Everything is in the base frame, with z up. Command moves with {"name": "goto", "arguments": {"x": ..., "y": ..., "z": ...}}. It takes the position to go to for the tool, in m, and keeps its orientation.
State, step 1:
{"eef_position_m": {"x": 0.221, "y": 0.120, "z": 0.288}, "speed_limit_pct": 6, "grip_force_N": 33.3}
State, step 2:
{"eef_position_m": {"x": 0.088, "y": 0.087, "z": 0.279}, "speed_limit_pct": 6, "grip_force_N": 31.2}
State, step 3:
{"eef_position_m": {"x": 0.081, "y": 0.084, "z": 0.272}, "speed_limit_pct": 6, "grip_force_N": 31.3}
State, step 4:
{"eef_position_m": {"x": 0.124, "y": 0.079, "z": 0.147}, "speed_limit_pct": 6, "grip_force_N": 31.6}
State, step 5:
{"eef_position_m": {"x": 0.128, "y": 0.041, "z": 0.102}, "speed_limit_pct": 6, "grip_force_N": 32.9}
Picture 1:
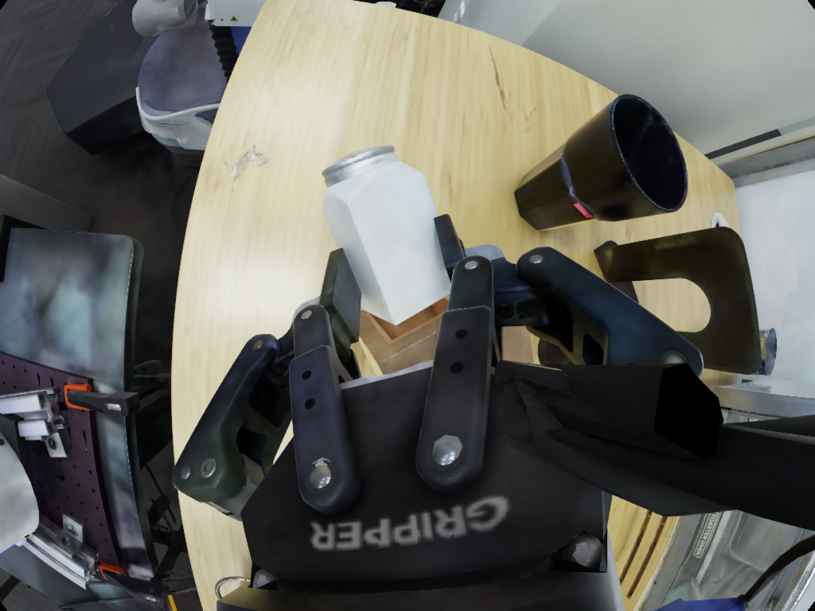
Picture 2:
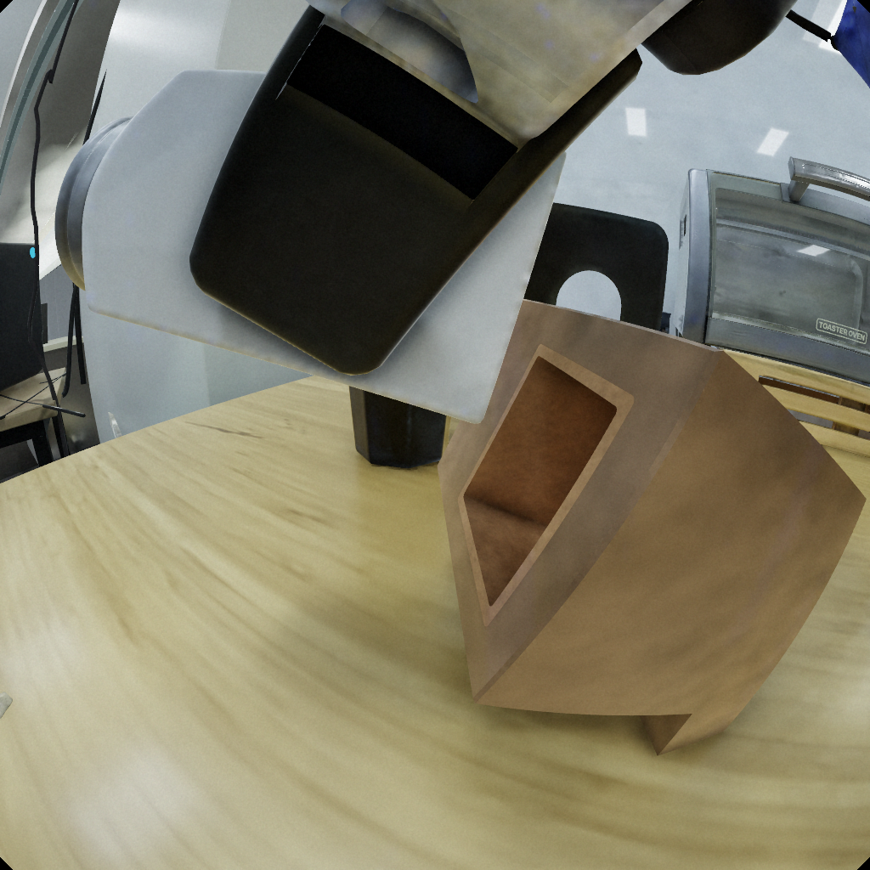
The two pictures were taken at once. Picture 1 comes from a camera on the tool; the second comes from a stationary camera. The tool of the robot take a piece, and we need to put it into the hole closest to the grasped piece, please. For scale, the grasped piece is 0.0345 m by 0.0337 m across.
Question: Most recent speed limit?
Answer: 6%
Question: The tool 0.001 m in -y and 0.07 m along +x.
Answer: {"name": "goto", "arguments": {"x": 0.198, "y": 0.040, "z": 0.102}}
